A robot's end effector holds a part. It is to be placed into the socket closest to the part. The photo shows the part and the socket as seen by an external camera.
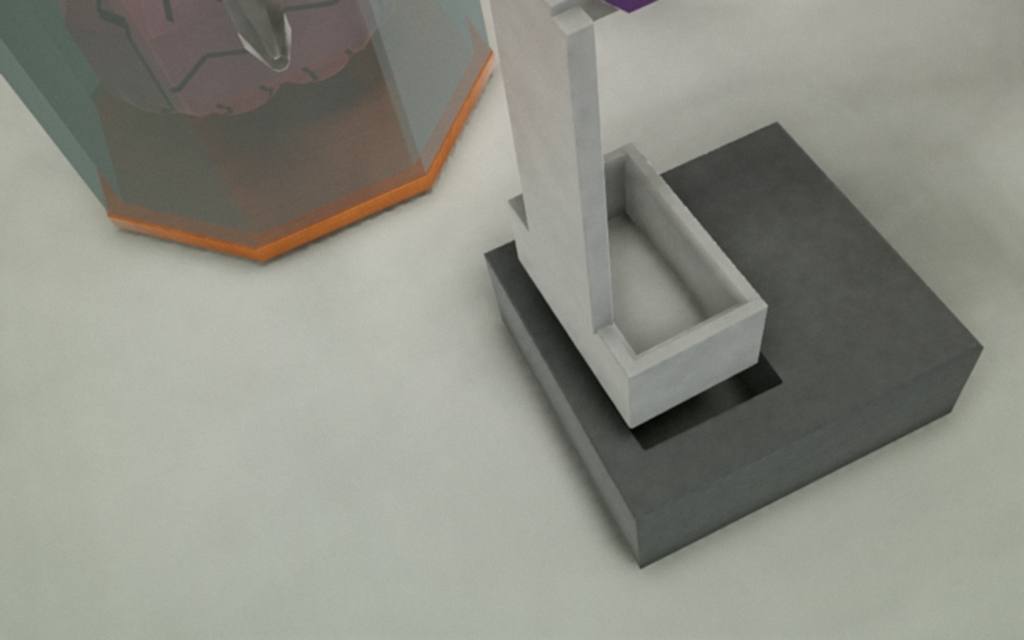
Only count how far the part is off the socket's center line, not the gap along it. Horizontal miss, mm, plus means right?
-3.0 mm

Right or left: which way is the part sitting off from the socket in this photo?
left

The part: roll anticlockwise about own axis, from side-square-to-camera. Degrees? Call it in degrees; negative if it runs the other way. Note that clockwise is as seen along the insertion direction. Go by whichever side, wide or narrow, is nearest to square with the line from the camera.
29

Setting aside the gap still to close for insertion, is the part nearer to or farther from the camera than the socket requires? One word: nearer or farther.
nearer

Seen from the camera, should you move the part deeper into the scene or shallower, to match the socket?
Deeper

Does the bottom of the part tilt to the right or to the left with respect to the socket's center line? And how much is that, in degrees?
Left, 1 degree

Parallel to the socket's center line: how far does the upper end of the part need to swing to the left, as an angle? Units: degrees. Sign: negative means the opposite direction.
1

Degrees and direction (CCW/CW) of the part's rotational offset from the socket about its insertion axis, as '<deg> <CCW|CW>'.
2 CCW
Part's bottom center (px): x=632, y=308
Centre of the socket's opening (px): x=651, y=324
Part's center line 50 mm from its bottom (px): x=625, y=80
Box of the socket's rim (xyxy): [532, 214, 783, 452]
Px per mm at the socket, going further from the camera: 4.9
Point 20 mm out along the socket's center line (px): x=648, y=253
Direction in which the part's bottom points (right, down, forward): [0.12, 0.54, 0.83]
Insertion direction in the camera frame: [0.14, 0.54, 0.83]
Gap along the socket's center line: 6.7 mm
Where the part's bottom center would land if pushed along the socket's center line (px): x=633, y=329
